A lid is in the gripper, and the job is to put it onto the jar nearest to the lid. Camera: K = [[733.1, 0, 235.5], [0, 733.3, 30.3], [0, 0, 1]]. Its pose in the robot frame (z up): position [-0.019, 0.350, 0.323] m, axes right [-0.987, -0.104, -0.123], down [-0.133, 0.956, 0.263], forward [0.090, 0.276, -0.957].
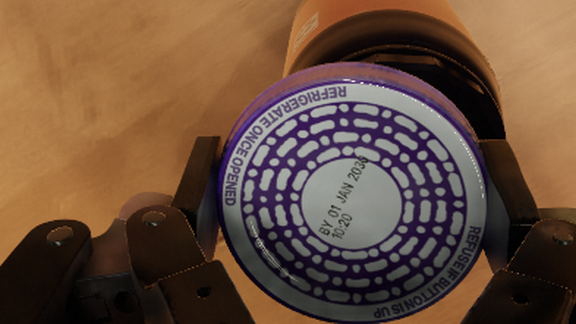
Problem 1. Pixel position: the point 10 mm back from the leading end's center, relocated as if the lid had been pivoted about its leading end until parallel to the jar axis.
[351, 208]

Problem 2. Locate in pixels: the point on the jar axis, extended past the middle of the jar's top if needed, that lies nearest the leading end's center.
[406, 202]

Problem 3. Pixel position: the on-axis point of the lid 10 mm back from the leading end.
[351, 208]

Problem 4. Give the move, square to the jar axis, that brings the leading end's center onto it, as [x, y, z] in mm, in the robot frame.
[-14.2, 1.2, 0.0]

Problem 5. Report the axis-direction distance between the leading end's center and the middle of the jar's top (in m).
0.024

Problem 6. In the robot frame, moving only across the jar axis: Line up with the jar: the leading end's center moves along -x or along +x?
-x

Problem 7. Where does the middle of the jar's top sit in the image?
[397, 160]

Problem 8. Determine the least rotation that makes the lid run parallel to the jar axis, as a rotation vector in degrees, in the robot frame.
[-1, 0, 0]

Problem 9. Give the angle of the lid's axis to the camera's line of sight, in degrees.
26

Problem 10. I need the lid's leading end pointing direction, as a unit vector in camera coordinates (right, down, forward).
[0.13, -0.25, 0.96]

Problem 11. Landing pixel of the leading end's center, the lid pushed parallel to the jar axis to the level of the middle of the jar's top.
[348, 149]

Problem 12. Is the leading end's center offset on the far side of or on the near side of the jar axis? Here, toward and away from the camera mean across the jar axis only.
Near side

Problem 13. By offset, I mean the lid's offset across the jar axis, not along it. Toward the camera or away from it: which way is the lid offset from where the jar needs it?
Toward
